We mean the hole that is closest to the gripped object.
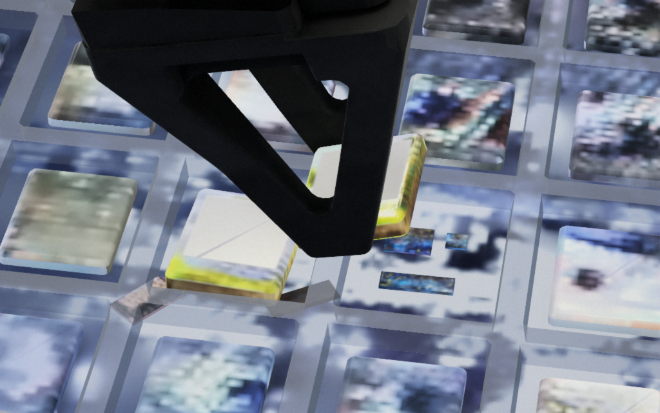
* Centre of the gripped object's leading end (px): (364, 199)
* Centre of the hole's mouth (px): (426, 247)
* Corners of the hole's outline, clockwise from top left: (361, 175), (515, 190), (495, 323), (331, 306)
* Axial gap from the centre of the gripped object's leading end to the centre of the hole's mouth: 11 mm
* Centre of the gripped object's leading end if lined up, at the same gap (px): (427, 209)
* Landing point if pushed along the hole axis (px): (363, 237)

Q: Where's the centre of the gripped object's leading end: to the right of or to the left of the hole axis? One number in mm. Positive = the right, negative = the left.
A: -14

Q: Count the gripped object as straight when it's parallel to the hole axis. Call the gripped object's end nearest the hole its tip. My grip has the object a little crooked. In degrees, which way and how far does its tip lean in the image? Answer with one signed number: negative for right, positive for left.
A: -18°

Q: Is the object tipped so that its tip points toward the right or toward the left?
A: Its tip points toward the right.

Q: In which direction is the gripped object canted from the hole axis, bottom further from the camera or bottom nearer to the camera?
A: Nearer

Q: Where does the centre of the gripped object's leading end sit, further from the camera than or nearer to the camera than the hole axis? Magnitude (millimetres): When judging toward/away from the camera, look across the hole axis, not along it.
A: 3 mm further

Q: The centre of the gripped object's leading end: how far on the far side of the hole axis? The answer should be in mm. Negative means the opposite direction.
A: 3
